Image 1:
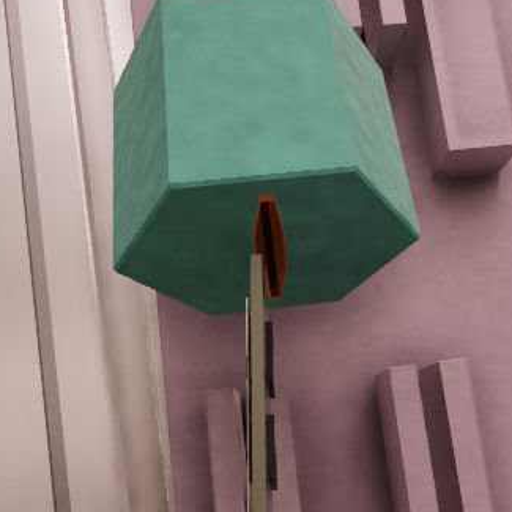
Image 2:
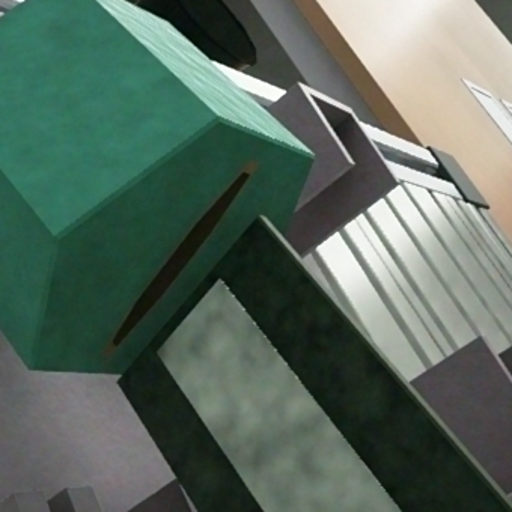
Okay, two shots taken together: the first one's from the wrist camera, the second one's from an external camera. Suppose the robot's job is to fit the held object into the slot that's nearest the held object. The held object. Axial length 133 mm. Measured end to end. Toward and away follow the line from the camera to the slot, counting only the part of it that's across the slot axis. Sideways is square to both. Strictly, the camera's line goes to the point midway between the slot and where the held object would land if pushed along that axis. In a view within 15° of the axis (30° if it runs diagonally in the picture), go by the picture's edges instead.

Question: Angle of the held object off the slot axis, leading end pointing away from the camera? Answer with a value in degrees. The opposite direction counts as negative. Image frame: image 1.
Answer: -2

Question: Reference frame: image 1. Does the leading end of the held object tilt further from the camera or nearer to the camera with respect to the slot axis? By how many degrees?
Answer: 2° nearer

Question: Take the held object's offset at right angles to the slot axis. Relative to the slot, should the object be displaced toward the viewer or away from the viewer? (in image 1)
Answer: Toward the viewer

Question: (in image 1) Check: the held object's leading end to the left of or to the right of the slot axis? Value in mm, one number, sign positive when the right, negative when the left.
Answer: -2.3

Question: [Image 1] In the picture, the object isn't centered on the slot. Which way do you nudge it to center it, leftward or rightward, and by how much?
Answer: Rightward, 2.3 mm

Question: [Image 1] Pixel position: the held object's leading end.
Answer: (261, 297)

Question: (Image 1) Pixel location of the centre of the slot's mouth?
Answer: (271, 255)

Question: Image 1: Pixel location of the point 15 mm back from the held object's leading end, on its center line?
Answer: (262, 388)

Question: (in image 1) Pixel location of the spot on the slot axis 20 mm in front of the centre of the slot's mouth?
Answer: (284, 371)

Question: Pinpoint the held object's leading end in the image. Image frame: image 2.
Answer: (188, 301)

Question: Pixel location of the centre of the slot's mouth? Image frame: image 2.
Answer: (177, 262)

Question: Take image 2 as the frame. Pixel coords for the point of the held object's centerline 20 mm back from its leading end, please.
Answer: (271, 415)

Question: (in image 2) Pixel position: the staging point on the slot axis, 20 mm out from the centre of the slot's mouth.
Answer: (267, 364)

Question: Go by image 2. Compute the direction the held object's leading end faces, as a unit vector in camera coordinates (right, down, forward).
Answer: [-0.46, -0.62, 0.63]

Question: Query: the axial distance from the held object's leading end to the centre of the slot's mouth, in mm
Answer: 6.6

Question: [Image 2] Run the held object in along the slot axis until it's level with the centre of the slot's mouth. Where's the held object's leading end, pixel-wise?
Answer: (160, 269)

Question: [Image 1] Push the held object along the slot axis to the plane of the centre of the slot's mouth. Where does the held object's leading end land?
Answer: (257, 261)
